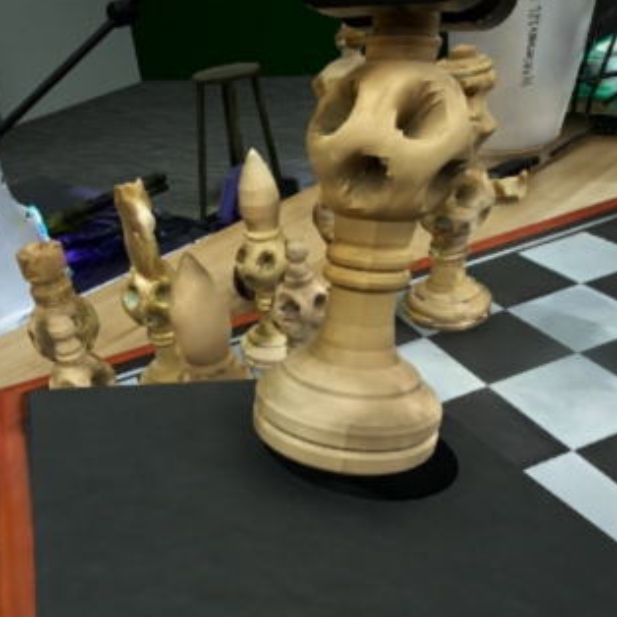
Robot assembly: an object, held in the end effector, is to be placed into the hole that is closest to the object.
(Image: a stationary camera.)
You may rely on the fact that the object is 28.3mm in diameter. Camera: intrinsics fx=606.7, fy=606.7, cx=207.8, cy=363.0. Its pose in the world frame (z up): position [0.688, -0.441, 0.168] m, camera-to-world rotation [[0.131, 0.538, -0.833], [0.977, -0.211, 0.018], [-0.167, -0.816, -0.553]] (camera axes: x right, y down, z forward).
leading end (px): (341, 431)
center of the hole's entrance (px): (357, 443)
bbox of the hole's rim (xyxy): [261, 400, 459, 501]
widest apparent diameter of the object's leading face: 184 px
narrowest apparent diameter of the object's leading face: 80 px
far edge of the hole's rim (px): (363, 404)
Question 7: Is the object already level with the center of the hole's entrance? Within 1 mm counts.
no
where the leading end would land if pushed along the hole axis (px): (334, 466)
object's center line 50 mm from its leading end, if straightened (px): (402, 87)
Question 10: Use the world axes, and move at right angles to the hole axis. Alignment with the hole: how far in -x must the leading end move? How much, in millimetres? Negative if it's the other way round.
7.1
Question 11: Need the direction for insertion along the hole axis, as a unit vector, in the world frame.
[0.17, -0.26, -0.95]
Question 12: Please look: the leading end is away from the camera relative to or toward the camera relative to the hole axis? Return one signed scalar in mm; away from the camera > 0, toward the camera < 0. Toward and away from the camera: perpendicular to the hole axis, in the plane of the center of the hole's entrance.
-9.4
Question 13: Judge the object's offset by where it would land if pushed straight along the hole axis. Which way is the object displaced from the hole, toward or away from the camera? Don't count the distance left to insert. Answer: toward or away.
toward
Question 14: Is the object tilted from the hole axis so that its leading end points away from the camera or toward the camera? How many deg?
toward, 1°
